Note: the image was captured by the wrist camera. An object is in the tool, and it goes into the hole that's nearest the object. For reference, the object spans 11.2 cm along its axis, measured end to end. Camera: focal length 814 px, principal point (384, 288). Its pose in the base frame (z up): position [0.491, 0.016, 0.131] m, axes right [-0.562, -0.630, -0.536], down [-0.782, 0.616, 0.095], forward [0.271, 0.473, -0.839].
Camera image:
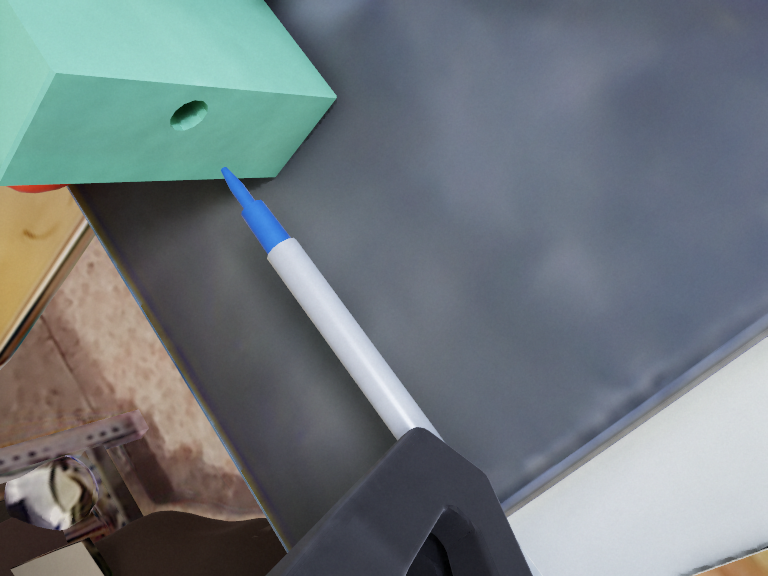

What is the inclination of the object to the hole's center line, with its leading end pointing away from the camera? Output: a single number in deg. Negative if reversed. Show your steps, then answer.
Leading end at (223, 169)
50 mm back along its center line: (395, 405)
If it were straight, that would be at (388, 409)
The difference has a component of 0.9 px away from the camera
At about 0.97 px/mm, that's 0.9 / 0.97 = 0.9 mm
Its back end leans asin(0.9 / 50) = 1° that way, so its leading end points toward the camera
Answer: -1
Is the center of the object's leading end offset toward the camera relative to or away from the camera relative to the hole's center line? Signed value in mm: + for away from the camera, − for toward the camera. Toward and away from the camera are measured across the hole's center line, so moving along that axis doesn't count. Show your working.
Leading end at (223, 169), hole at (189, 115)
Gap along the axis ≈ 10.7 mm
Pushed straight in, it lands at (192, 123)
Its miss has a component of 8.2 px away from the camera
Scale that way ≈ 3.26 px/mm
Offset = 8.2 / 3.26 = 2.5 mm
Answer: 2.5
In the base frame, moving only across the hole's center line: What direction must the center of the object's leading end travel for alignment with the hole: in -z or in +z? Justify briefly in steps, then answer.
Move right ≈ 0.3 mm, along [0.00, -0.83, -0.56]
Move away from the camera ≈ -2.5 mm, along [0.00, 0.56, -0.83]
z: 0.3 × -0.56 + -2.5 × -0.83 = 1.9 mm
Answer: +z
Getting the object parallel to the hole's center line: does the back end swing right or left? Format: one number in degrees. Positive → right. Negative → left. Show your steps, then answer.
Leading end at (223, 169)
50 mm back along its center line: (395, 405)
If it were straight, that would be at (388, 409)
The difference has a component of 7.9 px right
At about 6.48 px/mm, that's 7.9 / 6.48 = 1.2 mm
Its back end leans asin(1.2 / 50) = 1° that way, so its leading end points left
Answer: -1
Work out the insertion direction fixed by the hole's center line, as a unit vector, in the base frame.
[1.00, 0.00, 0.00]
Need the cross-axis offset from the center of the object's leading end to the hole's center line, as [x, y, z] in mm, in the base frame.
[0.0, -1.6, 1.9]
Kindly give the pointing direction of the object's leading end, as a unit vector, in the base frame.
[1.00, 0.01, 0.03]
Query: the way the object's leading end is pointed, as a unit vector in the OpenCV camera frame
[-0.58, -0.77, 0.25]
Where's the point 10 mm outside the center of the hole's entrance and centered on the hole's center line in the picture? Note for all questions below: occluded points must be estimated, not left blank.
(218, 158)
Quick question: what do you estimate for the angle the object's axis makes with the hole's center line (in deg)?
2°
